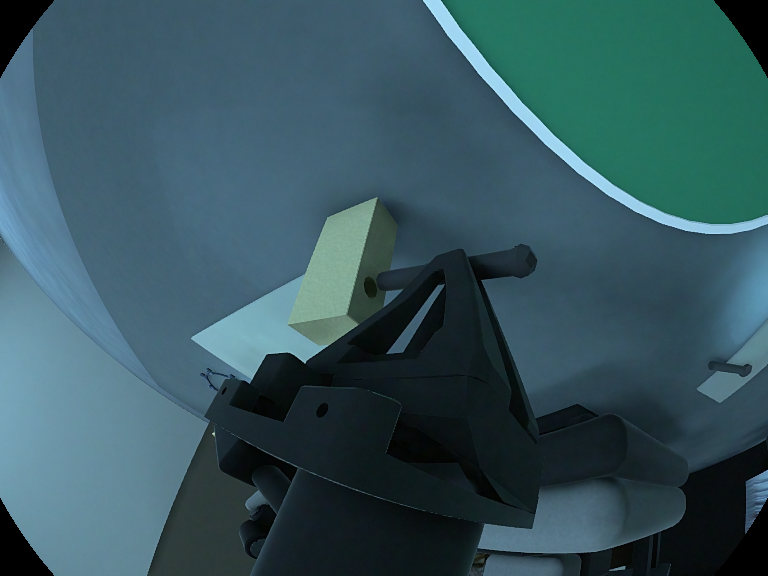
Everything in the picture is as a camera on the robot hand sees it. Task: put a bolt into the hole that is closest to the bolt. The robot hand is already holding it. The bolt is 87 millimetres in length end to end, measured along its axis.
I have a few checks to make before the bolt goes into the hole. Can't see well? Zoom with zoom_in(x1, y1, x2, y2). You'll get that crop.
zoom_in(320, 240, 420, 340)
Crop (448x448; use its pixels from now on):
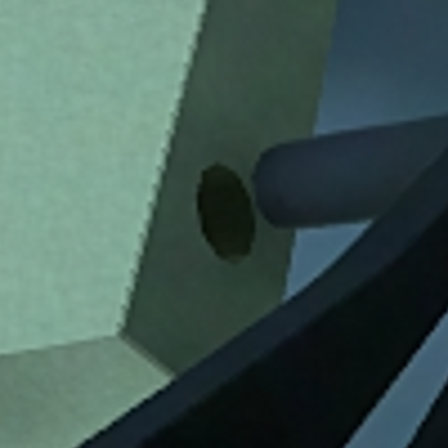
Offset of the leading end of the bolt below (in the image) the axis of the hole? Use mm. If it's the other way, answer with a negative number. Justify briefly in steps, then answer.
Leading end at [285, 186], hole at [226, 213]
Gap along the axis ≈ 8.0 mm
Pushed straight in, it lands at [232, 199]
Its miss has a component of 12.7 px up in the image
Scale that way ≈ 7.87 px/mm
Offset = 12.7 / 7.87 = 1.6 mm
Answer: -1.6
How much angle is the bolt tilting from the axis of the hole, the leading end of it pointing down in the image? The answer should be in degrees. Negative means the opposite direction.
-3
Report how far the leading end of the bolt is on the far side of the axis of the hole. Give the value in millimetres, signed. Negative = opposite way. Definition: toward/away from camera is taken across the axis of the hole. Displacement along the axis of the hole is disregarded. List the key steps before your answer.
Leading end at [285, 186], hole at [226, 213]
Gap along the axis ≈ 8.0 mm
Pushed straight in, it lands at [232, 199]
Its miss has a component of 8.6 px away from the camera
Scale that way ≈ 4.22 px/mm
Offset = 8.6 / 4.22 = 2.0 mm
Answer: 2.0
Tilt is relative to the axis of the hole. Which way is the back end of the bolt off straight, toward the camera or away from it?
Toward the camera, by 17°.
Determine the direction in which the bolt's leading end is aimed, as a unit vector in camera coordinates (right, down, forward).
[-0.68, 0.09, 0.73]
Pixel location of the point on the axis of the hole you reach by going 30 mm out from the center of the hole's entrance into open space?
[439, 165]
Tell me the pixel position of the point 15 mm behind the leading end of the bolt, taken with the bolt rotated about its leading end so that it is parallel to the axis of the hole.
[391, 162]
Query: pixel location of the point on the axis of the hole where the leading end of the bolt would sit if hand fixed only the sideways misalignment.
[280, 201]
